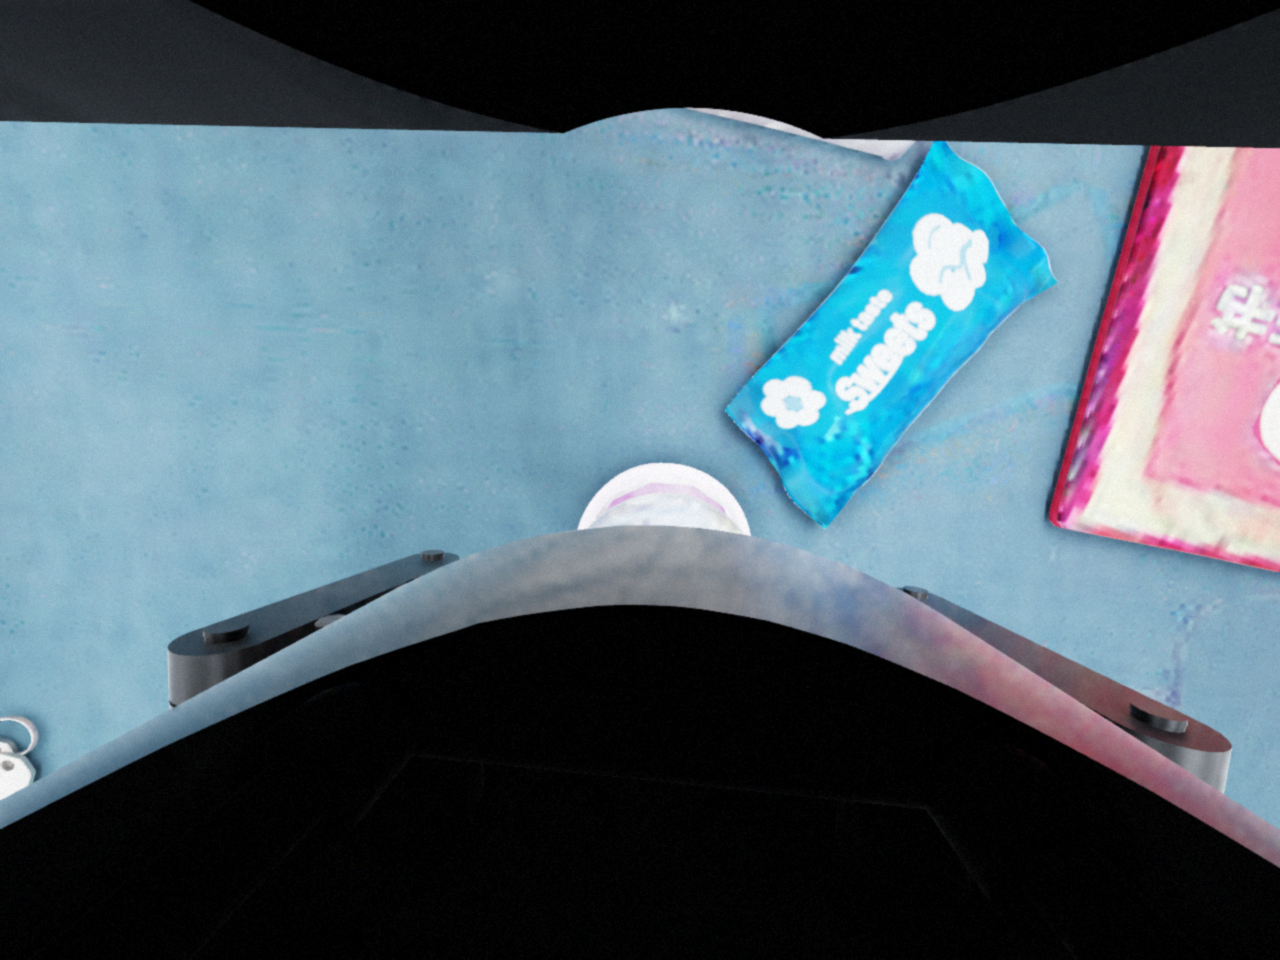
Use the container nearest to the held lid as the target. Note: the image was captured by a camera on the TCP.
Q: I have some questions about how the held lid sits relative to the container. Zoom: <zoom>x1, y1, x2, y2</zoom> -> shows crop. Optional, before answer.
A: <zoom>470, 400, 870, 800</zoom>
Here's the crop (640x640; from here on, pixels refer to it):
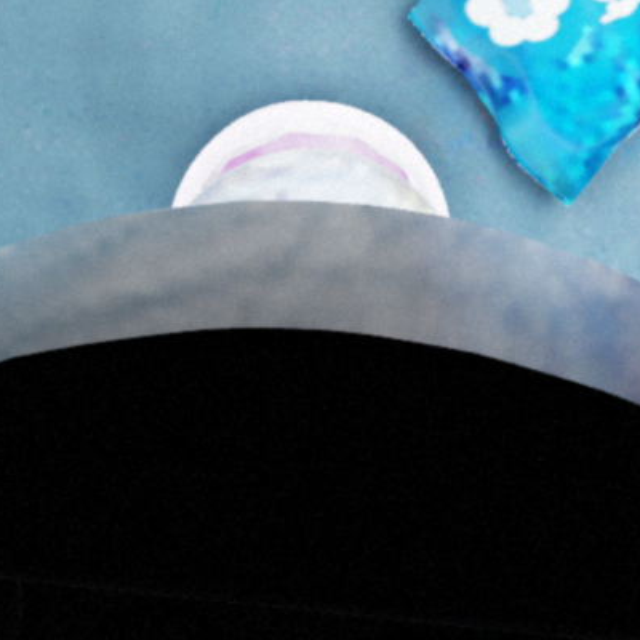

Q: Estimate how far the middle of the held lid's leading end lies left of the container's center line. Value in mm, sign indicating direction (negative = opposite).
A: 2.7

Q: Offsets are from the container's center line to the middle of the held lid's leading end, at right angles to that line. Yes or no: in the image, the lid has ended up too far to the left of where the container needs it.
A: Yes

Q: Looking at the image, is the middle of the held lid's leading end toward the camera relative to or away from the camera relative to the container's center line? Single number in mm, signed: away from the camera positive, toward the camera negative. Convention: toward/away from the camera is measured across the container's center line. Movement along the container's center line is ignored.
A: 7.1

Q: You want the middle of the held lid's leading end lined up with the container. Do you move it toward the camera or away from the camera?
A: toward

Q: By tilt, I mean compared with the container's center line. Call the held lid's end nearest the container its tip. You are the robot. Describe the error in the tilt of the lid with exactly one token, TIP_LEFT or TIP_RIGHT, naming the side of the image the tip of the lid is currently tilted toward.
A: TIP_RIGHT
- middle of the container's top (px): [312, 259]
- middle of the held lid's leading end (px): [311, 301]
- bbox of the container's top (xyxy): [178, 126, 445, 389]
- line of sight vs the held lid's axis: 18°
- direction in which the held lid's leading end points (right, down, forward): [0.06, -0.10, 0.99]

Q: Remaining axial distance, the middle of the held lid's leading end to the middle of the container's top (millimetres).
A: Hard to tell from nearly end-on: about 0 to 11 mm. A look from the side would settle it.
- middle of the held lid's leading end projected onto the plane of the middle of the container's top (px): [309, 297]
